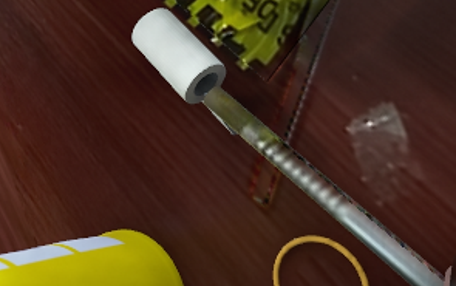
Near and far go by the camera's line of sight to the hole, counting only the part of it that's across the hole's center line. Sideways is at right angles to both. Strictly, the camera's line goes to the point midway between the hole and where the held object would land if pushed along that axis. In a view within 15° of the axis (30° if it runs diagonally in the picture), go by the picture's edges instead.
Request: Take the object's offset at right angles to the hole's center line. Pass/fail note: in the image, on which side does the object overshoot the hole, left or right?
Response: Left

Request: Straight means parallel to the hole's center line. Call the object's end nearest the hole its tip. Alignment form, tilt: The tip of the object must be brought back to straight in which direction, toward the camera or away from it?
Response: The tip must be brought back 5° away from the camera.

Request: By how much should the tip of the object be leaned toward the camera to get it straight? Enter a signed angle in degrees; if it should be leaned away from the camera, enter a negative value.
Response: -5°

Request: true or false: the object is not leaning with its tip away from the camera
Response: true

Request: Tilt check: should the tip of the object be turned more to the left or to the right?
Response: right
